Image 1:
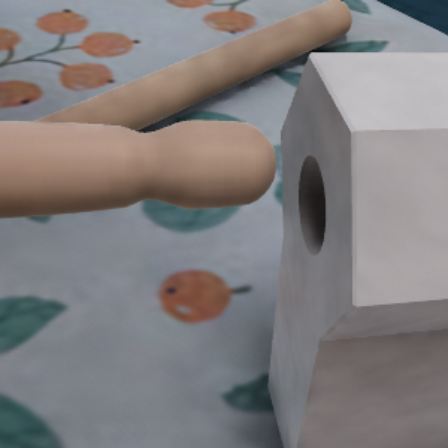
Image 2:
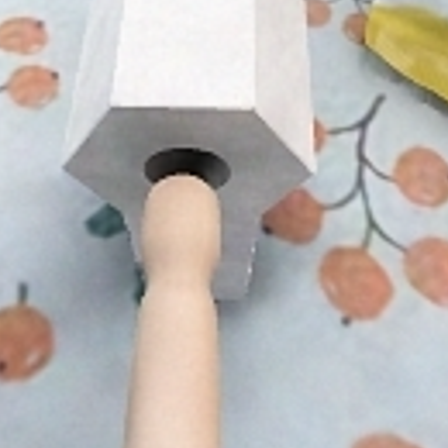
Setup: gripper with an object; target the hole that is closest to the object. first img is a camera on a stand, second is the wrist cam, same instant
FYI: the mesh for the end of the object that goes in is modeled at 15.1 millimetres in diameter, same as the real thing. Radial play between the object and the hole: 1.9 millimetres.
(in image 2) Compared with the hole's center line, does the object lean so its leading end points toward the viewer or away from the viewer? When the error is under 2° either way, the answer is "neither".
neither
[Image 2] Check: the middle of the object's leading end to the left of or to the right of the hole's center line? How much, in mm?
0.7 mm left
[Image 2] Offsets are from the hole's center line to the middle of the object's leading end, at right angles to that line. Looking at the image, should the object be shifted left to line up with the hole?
No
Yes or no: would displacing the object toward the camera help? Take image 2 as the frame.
No
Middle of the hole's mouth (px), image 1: [311, 205]
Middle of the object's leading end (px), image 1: [276, 163]
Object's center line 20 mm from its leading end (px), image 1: [162, 166]
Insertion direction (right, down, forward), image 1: [0.97, -0.07, 0.25]
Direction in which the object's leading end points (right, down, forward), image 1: [0.96, -0.06, 0.27]
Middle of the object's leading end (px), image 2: [183, 179]
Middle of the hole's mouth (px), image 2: [186, 171]
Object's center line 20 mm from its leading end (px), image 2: [179, 273]
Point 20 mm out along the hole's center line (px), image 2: [181, 258]
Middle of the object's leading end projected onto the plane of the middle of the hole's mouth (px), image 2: [185, 147]
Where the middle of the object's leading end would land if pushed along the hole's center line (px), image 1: [317, 161]
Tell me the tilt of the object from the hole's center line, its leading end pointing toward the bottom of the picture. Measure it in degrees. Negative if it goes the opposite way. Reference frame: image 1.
0
